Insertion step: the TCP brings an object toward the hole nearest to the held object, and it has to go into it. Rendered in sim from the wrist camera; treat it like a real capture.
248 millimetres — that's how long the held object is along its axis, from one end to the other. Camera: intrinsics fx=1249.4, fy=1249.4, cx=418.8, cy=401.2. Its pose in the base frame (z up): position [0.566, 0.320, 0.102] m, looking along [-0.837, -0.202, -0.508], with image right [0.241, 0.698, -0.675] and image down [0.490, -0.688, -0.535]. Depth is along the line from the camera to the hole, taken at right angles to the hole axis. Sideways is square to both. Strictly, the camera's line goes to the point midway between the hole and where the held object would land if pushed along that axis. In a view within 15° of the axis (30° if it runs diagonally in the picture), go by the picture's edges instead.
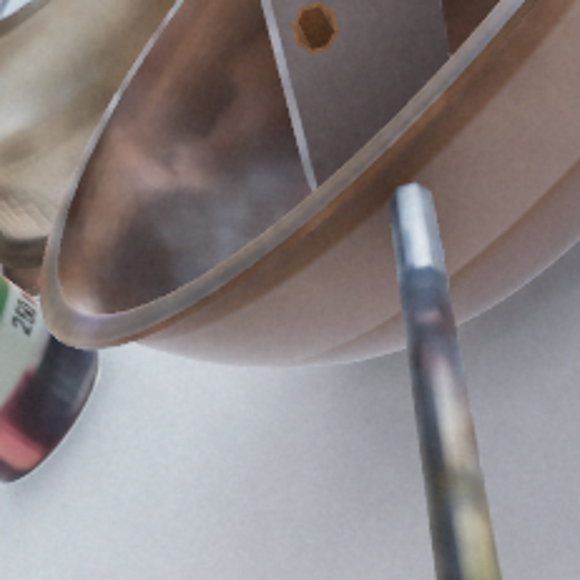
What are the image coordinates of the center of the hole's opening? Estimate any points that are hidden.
(315, 28)
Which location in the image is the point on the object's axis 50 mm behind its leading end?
(436, 365)
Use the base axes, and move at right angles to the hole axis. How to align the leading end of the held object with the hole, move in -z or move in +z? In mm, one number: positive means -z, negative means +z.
-3.4
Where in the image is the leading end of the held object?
(411, 205)
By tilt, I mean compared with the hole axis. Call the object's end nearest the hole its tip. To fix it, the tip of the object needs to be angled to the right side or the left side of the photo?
It needs to be angled to the left side.
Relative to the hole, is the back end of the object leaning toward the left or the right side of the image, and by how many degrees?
Toward the left side, 8 degrees
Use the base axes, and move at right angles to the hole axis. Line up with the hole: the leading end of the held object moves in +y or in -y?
+y
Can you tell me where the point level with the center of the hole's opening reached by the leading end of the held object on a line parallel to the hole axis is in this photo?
(321, 43)
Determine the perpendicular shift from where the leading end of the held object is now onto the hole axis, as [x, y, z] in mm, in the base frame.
[0.0, 1.5, 3.4]
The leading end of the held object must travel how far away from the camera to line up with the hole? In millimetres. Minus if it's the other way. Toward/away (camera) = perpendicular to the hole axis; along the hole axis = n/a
-3.7
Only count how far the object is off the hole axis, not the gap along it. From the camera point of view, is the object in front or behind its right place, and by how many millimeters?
Behind, 3.7 mm
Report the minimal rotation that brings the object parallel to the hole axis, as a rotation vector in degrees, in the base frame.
[0, 5, 7]
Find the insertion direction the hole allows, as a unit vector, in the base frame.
[-1.00, 0.03, 0.00]
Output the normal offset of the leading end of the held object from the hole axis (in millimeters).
3.7 mm
